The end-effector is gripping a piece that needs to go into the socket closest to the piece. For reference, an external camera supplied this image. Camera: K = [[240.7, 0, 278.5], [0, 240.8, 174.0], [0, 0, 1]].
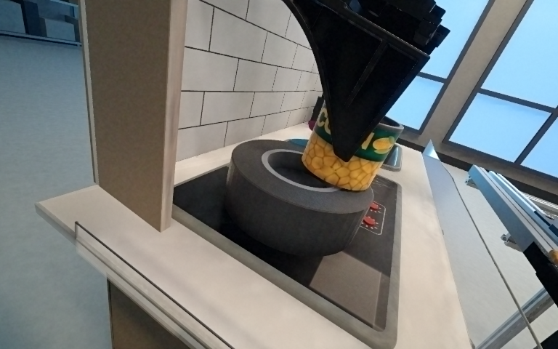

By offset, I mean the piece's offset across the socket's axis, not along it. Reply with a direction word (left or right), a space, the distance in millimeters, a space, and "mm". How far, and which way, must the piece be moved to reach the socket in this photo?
left 26.9 mm
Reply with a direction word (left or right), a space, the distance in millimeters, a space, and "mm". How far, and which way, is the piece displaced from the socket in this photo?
right 26.9 mm
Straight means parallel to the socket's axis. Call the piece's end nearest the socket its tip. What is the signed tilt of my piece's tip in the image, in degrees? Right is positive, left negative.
-3°
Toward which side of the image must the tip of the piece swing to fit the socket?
Right
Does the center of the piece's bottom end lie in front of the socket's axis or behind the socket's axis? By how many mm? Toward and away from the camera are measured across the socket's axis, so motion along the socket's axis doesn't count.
Can't tell exactly from this view: somewhere between 7.0 mm behind and 18.0 mm behind. A closer look or another angle would help.
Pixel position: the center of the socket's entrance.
(303, 167)
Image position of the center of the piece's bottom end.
(335, 169)
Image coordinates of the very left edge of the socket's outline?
(269, 155)
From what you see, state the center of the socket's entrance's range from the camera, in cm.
21.5 cm
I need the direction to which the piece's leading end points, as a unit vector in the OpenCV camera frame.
[-0.30, 0.84, 0.46]
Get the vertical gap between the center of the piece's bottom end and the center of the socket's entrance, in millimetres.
3.6 mm
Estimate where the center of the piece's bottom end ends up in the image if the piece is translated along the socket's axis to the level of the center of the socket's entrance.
(333, 173)
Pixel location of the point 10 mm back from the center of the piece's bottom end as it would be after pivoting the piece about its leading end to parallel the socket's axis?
(339, 160)
